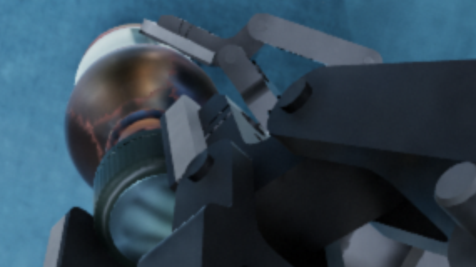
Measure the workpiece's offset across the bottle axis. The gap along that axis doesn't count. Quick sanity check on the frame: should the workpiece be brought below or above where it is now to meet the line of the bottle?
Below
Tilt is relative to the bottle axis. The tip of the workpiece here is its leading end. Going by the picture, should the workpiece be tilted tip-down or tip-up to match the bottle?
tip-down
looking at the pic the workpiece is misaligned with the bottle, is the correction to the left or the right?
to the right
